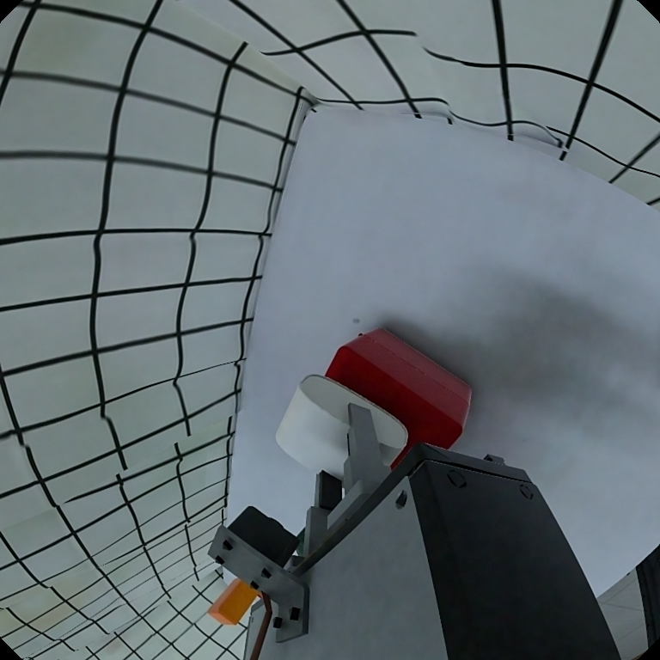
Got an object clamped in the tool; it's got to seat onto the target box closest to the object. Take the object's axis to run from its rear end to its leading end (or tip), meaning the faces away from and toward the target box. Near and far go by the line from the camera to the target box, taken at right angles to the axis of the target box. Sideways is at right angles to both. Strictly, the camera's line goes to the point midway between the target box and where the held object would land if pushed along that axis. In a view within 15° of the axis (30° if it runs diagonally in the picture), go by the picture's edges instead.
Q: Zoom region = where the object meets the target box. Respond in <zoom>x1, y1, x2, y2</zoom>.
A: <zoom>200, 270, 560, 630</zoom>
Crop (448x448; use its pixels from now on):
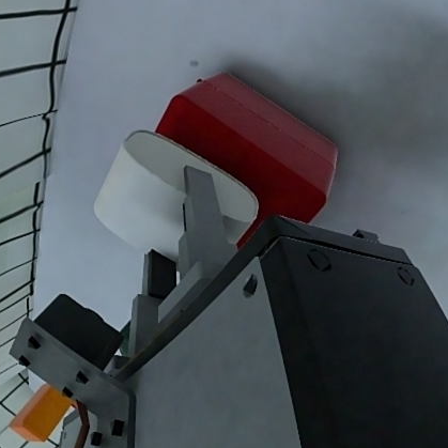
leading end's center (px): [184, 188]
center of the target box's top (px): [205, 210]
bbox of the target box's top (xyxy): [124, 113, 308, 289]
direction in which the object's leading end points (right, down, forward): [0.32, -0.22, 0.92]
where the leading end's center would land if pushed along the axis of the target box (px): [201, 171]
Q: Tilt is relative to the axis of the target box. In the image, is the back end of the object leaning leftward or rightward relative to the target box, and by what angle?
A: Rightward, 9.0°
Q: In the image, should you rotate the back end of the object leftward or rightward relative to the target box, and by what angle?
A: Leftward, 9.0°
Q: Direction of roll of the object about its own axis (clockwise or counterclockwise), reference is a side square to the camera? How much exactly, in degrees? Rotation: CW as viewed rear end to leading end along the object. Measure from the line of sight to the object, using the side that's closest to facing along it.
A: clockwise, 2.4°
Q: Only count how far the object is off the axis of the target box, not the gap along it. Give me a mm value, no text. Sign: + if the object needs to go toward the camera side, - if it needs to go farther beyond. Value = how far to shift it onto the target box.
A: -19.3
